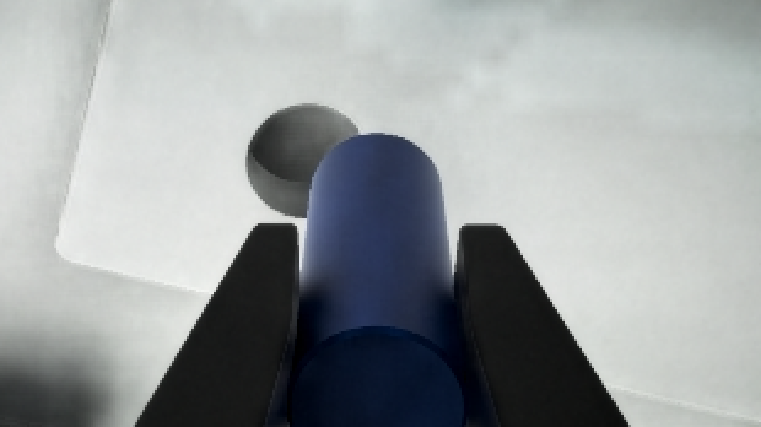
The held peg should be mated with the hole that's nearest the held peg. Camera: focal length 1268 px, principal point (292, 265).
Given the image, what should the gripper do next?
Swing the held peg's rear end 6° right, pivoting on its leading end. Shift the held peg 7.7 mm left and 2.4 mm away from the camera. Then guide it straight in.
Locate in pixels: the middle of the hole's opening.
(307, 162)
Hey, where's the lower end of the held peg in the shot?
(376, 194)
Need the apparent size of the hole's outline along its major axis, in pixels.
122
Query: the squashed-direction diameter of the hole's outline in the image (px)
112
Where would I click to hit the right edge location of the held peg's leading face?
(441, 181)
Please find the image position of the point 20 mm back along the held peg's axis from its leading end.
(376, 265)
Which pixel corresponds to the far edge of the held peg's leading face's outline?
(388, 252)
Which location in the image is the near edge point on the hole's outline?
(294, 105)
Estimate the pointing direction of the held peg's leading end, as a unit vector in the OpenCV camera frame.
[0.06, -0.44, 0.90]
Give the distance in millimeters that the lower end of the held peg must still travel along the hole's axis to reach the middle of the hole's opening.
21.6 mm
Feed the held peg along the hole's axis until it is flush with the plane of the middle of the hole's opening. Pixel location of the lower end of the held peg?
(359, 133)
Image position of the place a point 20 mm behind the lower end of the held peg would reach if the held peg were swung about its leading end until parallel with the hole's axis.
(396, 264)
